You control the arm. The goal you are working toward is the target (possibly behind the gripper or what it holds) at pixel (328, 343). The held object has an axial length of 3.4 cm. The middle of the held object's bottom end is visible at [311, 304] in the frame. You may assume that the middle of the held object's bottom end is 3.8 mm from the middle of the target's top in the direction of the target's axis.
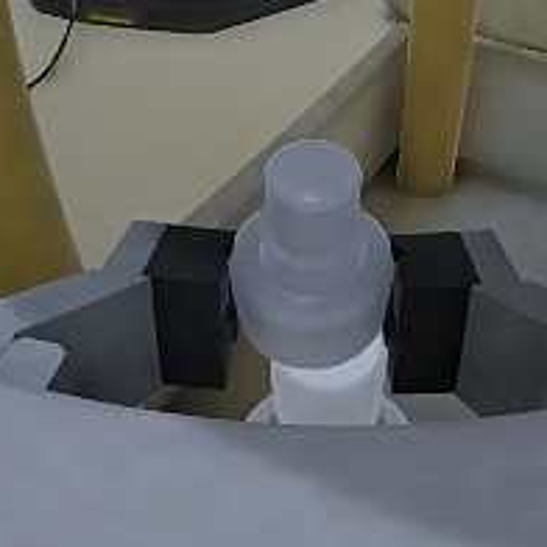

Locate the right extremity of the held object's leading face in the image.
[385, 303]
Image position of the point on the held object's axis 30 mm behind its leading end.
[312, 191]
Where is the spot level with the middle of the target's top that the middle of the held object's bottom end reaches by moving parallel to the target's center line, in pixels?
[311, 317]
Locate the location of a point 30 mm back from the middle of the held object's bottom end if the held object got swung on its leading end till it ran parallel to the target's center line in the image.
[309, 163]
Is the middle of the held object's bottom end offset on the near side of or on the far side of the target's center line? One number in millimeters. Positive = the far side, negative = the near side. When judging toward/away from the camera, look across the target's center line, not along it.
4.8
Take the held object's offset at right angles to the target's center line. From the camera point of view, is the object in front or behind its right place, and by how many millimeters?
Behind, 4.8 mm
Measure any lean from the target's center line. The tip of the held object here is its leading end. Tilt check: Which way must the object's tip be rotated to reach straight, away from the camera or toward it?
The tip must be rotated 8° toward the camera.
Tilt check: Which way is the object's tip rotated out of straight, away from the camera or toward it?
The tip is rotated 8° away from the camera.
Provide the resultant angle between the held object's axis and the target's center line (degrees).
8 degrees
